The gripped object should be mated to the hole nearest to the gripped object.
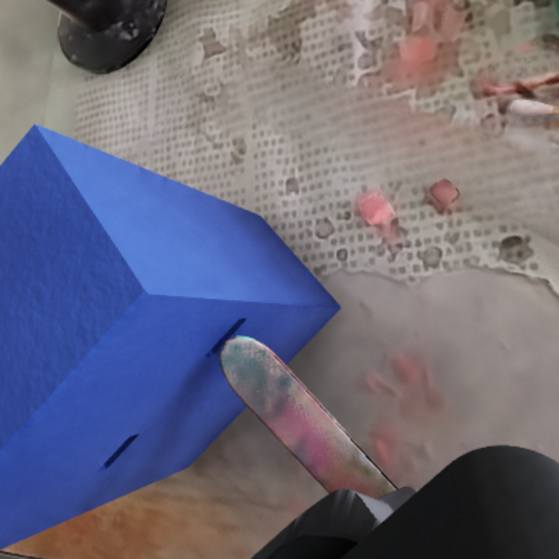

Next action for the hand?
Swing the gripped object's tail end 7° left and 21° to the near side, pivoting on its leading end. Twist it 12° counterclockwise, as seen from its tail end. Move the gripped object 2.5 mm to the far side. Then guide it straight in.
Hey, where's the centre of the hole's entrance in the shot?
(225,338)
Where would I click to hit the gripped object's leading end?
(225,341)
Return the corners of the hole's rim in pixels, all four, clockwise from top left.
(239,318), (247,318), (211,357), (202,358)
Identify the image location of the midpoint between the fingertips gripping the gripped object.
(408,539)
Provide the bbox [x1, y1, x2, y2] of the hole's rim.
[202, 318, 247, 358]
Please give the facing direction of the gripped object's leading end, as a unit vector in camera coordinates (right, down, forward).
[-0.69, -0.72, 0.06]
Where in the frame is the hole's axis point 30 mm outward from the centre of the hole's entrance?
(307,452)
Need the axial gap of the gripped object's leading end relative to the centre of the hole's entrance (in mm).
1.6 mm
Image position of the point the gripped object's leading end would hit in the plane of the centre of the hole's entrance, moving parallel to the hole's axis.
(221,335)
